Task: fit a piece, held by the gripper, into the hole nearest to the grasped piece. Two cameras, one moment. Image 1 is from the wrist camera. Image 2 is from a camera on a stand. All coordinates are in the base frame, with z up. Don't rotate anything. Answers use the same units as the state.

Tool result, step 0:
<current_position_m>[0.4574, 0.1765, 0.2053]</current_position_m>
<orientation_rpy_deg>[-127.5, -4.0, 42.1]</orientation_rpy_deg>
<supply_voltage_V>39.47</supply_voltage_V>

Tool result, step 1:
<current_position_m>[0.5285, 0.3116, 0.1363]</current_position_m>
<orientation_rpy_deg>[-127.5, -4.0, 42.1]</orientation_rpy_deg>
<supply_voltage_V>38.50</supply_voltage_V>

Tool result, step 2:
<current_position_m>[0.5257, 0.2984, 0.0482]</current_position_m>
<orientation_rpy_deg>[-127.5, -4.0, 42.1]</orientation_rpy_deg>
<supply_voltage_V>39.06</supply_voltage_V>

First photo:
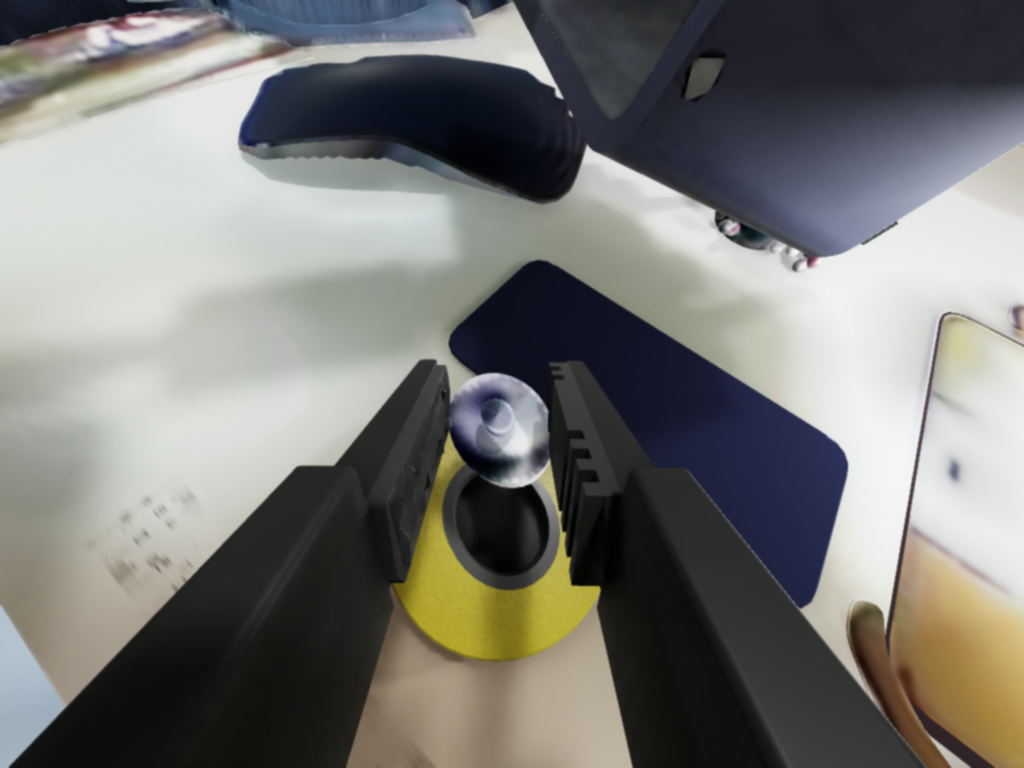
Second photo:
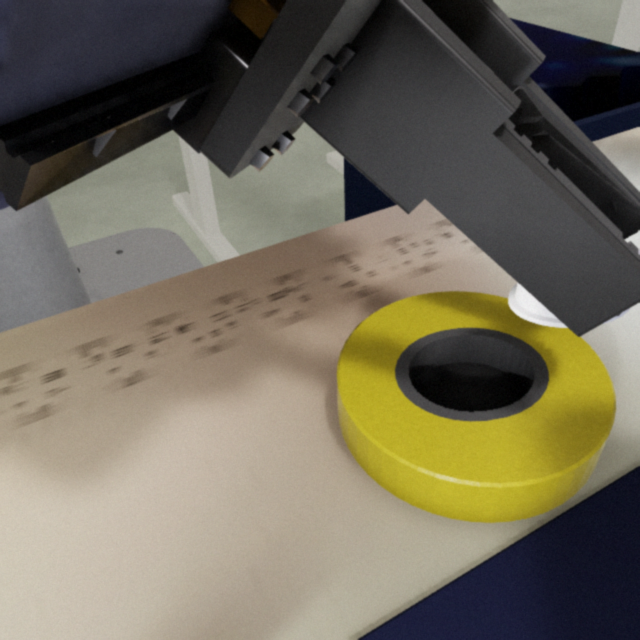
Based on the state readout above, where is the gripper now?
[0.5257, 0.2984, 0.0482]

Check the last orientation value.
[-127.5, -4.0, 42.1]

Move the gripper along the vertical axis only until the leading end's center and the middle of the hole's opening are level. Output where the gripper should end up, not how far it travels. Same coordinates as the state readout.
[0.5257, 0.2984, 0.0225]

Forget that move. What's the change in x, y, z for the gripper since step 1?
[-0.0028, -0.0132, -0.0881]
